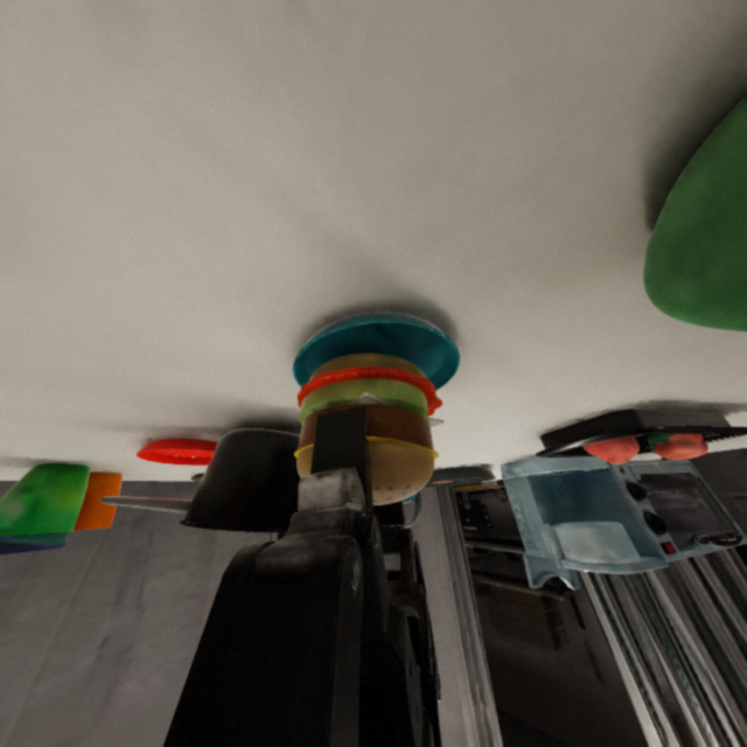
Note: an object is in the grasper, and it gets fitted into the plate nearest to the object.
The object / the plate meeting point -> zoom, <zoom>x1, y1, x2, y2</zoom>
<zoom>180, 230, 550, 600</zoom>
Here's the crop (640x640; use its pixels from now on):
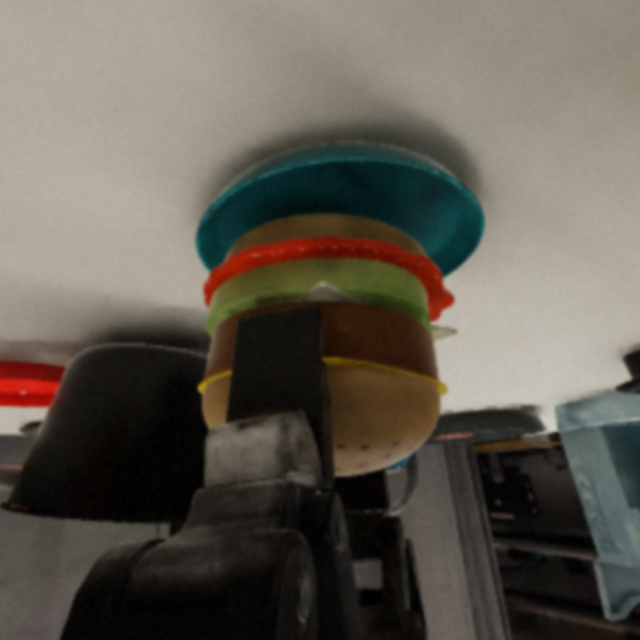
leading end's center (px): (330, 270)
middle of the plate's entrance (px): (341, 255)
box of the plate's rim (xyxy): [200, 161, 479, 306]
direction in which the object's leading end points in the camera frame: [0.02, -0.84, 0.54]
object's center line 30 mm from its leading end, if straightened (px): (335, 355)
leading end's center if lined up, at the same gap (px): (342, 268)
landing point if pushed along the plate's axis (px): (329, 257)

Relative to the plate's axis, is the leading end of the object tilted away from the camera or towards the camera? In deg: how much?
away, 2°

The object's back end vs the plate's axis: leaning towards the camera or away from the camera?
towards

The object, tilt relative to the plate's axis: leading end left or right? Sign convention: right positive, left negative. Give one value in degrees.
5

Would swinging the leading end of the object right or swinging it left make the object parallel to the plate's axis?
left
